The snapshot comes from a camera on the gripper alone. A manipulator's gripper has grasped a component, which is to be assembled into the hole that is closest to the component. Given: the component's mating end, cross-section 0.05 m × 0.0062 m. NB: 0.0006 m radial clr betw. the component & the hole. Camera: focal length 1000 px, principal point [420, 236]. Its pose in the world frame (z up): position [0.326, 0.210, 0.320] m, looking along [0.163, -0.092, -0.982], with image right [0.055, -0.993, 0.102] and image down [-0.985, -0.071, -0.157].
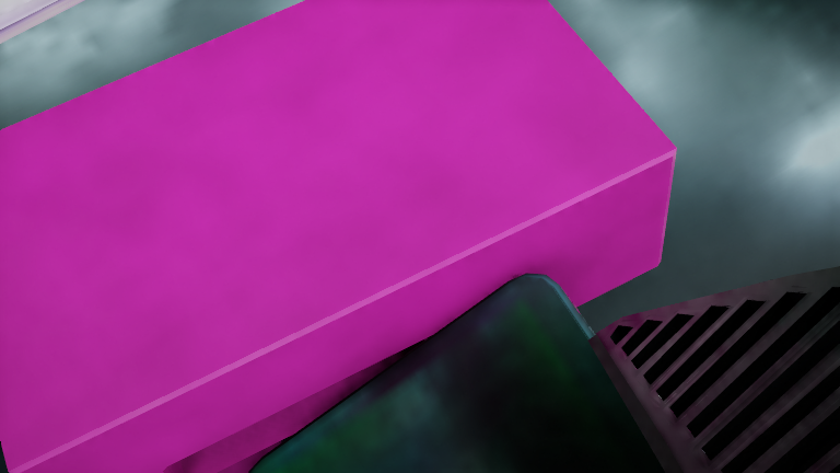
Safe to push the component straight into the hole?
Not yet. Swing the component's back end 7° to the far side, pivoting on its leading end. Twist it 19° clockwise, as seen from its back end. Move the component 5 mm left and 1 mm to the near side. Then slide it straight in.

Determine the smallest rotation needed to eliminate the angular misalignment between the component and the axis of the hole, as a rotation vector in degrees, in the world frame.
[5, -6, 2]

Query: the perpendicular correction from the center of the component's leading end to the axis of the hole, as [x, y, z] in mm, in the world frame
[-2.2, 4.8, 0.9]

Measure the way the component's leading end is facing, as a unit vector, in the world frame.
[0.73, 0.37, -0.58]
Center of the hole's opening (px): [354, 389]
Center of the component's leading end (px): [392, 377]
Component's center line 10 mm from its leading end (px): [421, 437]
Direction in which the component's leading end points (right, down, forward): [-0.38, -0.65, 0.66]

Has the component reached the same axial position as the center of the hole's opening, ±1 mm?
Yes
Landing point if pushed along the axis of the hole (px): [391, 374]
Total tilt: 8°
